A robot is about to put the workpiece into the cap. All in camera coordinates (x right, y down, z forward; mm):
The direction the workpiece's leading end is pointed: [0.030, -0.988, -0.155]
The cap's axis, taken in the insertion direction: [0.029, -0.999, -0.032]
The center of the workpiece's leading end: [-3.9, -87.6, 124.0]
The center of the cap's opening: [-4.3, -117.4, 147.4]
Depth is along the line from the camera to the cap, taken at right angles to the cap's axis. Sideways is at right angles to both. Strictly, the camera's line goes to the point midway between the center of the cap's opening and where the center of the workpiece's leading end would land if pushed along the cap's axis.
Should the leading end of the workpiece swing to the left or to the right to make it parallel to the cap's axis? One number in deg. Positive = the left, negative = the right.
0
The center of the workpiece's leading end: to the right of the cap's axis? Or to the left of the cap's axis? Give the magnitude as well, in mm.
0 mm
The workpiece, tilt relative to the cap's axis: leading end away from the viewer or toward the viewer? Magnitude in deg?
toward, 7 degrees
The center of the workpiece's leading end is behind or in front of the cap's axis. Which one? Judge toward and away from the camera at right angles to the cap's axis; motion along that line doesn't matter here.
in front
